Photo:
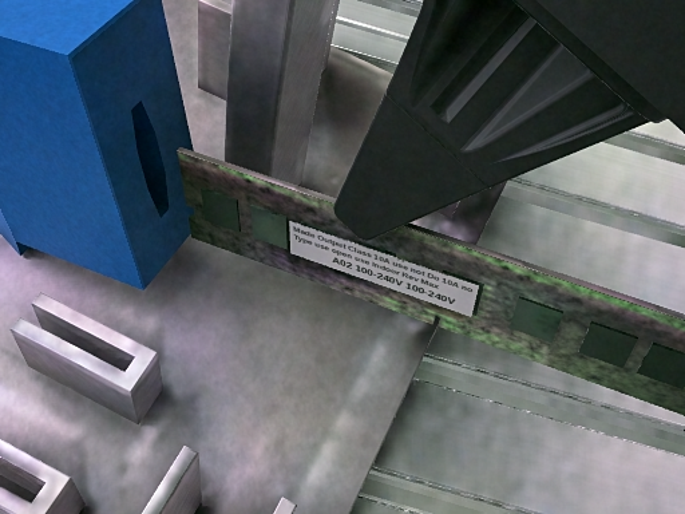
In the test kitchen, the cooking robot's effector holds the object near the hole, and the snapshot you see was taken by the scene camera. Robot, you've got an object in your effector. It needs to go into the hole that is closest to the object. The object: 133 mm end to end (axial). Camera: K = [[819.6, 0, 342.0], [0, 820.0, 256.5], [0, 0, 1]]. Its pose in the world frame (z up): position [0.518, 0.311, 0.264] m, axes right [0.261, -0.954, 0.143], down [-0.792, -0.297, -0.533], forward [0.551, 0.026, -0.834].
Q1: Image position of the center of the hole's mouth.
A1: (151, 162)

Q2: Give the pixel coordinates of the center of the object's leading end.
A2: (186, 194)

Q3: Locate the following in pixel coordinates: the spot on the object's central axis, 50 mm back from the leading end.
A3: (364, 256)

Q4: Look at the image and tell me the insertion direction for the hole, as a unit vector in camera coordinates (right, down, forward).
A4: [-0.90, -0.30, 0.31]

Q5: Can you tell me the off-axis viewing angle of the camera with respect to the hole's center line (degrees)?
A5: 57 degrees

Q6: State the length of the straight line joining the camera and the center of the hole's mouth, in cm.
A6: 21.5 cm

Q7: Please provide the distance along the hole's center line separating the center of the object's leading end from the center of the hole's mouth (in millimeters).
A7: 8.3 mm

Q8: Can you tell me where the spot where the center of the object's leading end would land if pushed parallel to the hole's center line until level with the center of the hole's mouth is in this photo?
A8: (159, 185)

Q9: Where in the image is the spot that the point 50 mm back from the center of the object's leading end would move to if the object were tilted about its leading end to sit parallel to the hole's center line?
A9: (361, 253)

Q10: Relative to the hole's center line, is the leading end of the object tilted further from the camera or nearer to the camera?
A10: nearer

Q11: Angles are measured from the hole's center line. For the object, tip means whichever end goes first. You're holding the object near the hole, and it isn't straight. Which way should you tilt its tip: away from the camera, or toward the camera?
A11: away

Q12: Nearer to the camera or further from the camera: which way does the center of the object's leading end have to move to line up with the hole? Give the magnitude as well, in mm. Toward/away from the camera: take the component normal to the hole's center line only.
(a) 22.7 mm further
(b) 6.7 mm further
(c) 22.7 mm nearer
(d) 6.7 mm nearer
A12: d

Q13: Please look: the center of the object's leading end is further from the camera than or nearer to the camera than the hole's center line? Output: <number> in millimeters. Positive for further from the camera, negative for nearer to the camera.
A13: +6.7

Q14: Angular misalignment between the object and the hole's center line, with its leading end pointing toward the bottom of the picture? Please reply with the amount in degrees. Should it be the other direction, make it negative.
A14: -1

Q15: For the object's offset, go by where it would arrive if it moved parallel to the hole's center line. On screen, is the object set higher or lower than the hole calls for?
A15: lower

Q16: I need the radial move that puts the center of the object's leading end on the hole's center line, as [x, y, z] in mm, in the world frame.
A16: [0.6, 1.9, 8.3]

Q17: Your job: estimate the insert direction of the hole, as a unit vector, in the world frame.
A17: [0.18, 0.96, -0.23]
